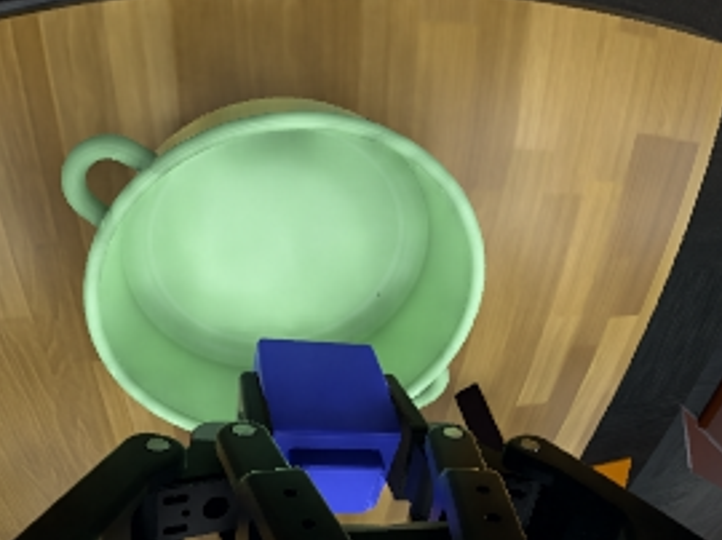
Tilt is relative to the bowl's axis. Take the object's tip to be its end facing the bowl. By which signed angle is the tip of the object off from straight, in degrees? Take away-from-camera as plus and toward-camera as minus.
+5°
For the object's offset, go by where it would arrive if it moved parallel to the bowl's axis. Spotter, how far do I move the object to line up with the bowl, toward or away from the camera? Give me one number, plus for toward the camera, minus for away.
-7.5 mm
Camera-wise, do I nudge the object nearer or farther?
farther
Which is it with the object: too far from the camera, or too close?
Too close to the camera, 7.5 mm.
